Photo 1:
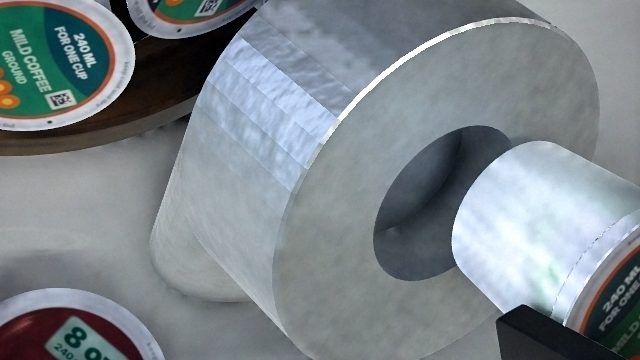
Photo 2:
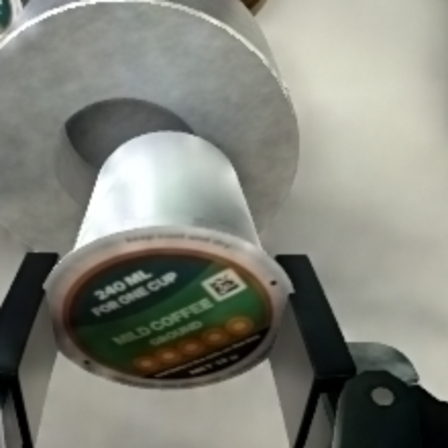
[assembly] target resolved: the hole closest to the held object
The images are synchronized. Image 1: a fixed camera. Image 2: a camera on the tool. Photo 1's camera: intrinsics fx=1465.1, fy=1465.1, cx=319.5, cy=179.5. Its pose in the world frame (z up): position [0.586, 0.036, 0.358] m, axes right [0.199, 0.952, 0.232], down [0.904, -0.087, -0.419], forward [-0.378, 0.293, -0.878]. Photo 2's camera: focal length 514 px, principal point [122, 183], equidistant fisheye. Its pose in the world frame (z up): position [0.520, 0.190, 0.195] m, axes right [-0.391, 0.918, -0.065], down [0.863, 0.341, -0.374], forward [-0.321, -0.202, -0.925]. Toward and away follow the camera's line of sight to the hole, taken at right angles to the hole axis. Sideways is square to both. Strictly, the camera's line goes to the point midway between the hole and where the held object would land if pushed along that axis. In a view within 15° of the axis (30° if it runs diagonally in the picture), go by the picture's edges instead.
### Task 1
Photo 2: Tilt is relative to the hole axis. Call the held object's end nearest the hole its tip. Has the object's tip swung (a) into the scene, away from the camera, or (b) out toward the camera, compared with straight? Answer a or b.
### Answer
a

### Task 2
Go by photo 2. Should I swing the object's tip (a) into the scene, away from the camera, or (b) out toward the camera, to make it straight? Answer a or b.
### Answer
b

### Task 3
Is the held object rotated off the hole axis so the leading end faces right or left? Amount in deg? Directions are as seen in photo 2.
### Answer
left, 1°

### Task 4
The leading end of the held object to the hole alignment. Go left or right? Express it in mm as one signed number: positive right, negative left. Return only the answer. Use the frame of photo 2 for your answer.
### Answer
-11.1

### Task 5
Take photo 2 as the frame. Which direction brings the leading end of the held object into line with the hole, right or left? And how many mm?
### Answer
left, 11.1 mm
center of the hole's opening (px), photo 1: [446, 205]
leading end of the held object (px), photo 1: [508, 207]
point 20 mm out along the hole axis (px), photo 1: [503, 252]
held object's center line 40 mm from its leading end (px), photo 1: [633, 299]
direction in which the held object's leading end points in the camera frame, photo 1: [-0.57, -0.47, 0.68]
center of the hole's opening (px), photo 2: [127, 165]
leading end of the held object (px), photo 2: [167, 187]
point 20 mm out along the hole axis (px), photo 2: [121, 214]
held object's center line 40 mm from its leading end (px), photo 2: [167, 307]
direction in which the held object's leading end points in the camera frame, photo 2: [0.07, -0.59, 0.81]
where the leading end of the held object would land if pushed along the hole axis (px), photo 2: [167, 168]
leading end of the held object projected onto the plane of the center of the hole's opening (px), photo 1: [484, 188]
